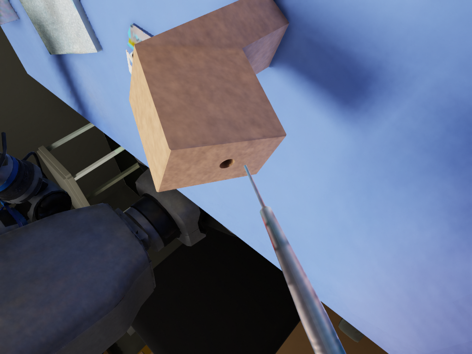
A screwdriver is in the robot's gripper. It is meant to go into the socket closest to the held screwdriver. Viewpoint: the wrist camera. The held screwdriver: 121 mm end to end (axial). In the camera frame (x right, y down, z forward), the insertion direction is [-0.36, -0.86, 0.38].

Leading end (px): (245, 165)
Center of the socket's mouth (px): (227, 163)
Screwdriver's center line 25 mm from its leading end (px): (271, 223)
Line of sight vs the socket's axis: 65°
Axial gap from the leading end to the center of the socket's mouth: 6 mm
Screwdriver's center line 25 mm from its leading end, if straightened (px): (270, 224)
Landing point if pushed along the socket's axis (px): (239, 153)
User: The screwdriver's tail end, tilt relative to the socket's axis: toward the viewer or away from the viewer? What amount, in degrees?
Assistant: 0°
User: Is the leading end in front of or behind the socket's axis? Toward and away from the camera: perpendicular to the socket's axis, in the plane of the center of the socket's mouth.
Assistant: In front
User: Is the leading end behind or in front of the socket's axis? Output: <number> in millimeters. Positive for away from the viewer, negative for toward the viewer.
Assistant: -4
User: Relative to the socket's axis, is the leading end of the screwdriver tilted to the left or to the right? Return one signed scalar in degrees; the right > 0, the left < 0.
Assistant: -1
